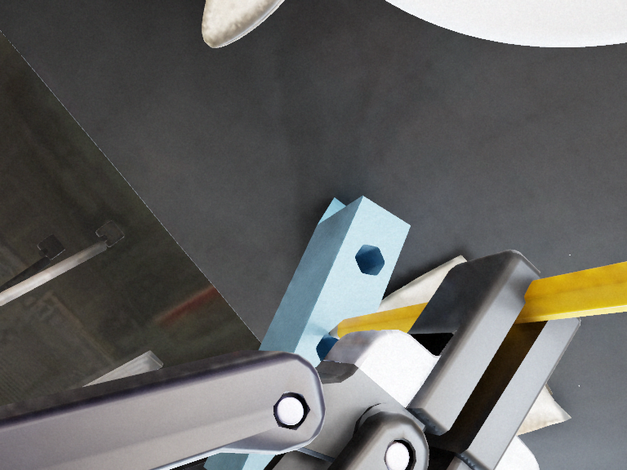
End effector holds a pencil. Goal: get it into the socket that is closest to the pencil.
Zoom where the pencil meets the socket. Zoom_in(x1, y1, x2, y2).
zoom_in(290, 270, 410, 390)
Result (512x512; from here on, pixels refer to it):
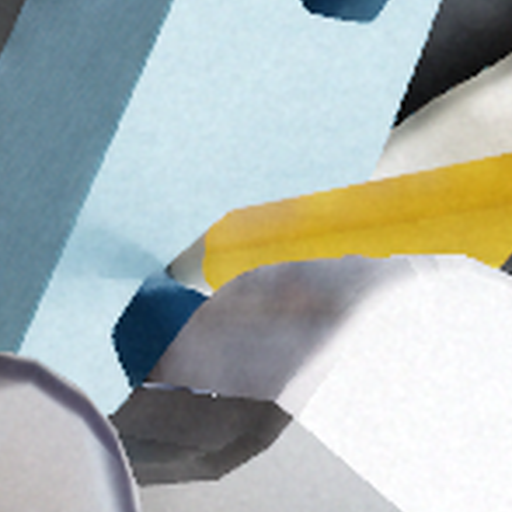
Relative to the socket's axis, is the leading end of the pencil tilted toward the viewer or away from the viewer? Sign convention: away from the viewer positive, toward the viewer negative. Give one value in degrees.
-1
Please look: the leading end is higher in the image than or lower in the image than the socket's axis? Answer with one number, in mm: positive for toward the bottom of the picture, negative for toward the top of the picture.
-6
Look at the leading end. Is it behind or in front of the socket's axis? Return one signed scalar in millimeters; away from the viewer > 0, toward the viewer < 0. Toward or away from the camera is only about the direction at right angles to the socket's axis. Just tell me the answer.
-1
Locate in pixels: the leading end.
(169, 271)
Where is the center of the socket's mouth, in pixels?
(182, 343)
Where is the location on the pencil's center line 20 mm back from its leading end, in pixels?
(283, 253)
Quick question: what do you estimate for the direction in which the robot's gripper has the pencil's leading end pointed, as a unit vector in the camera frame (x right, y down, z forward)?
[-0.39, 0.23, 0.89]
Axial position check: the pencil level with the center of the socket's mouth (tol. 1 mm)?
yes
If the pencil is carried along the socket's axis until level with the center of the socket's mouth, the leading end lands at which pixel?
(167, 271)
